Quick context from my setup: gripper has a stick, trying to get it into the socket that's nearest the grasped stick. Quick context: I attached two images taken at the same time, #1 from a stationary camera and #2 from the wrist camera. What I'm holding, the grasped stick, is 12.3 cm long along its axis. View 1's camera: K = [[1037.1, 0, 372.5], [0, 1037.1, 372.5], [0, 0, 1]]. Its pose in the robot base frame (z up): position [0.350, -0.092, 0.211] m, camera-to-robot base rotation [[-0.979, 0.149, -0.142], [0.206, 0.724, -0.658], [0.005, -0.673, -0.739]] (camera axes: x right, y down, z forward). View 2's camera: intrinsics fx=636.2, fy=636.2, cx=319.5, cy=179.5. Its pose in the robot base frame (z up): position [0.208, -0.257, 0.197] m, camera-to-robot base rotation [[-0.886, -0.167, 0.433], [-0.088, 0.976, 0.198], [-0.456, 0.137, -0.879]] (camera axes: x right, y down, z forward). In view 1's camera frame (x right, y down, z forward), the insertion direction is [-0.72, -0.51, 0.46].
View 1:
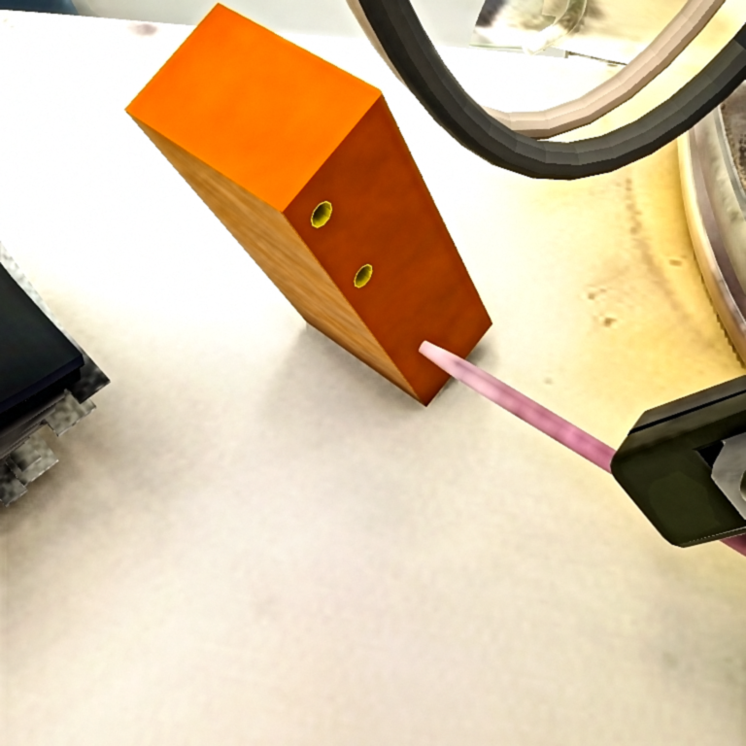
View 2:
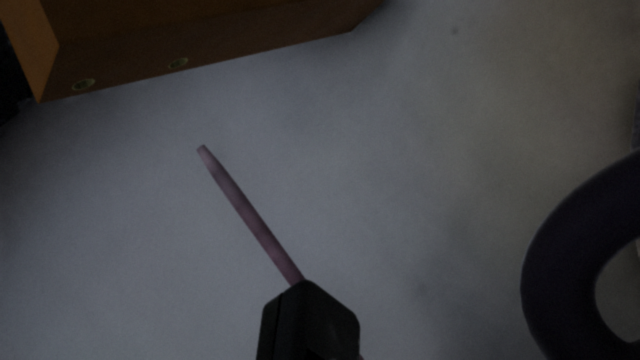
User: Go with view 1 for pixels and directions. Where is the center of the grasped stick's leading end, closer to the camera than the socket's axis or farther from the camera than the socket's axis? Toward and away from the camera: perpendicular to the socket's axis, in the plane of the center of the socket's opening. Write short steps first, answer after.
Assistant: View 1: leading end at (422, 346), socket at (363, 276)
View 2: leading end at (200, 147), socket at (178, 63)
Let g be the gap along the axis, d the offset away from view 1's camera, and s the offset downward in view 1
s ≈ 5.2 mm
In view 1 it looks 17.4 mm out along the axis: 0.86 g + 0.52 d - 0.01 s = 17.4
In view 2 it looks -4.0 mm across the axis (right is positive): 0.95 d - 0.3 s = -4.0
Solving: g = 21.8 mm, d = -2.6 mm
Answer: Closer
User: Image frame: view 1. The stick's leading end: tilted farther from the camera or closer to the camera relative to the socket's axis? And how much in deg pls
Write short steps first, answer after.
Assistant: If it were straight, the stick would be seen about 64° from end-on
It's seen about 74° from end-on
Its tail end leans 74 - 64 = 10° farther from the camera, so its leading end points closer to the camera
Answer: Closer, 10 deg
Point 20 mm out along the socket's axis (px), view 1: (434, 322)
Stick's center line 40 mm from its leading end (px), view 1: (598, 452)
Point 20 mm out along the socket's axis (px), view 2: (209, 131)
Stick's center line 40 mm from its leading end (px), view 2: (289, 270)
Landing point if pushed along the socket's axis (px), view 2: (166, 73)
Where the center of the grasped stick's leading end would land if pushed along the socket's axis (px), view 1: (344, 293)
